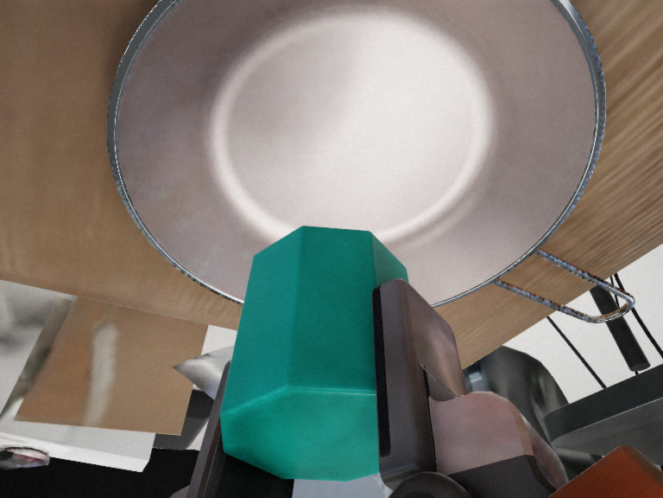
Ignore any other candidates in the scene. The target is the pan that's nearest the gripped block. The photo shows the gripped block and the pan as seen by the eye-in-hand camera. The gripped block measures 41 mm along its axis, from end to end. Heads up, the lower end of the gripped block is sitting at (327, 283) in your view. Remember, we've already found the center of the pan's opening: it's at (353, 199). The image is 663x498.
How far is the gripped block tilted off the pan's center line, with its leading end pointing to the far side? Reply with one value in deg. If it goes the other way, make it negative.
7
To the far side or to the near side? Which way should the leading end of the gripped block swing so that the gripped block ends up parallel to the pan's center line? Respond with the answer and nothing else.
near side
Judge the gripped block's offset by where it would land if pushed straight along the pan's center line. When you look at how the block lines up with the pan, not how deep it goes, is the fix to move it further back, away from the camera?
No
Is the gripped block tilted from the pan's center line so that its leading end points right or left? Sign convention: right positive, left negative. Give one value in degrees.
2
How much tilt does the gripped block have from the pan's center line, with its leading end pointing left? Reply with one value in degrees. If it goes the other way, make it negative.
-2
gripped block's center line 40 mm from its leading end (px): (324, 439)
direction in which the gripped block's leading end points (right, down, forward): [0.01, -0.66, 0.75]
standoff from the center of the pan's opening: 28.9 mm
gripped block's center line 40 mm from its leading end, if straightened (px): (332, 448)
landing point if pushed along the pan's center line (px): (325, 206)
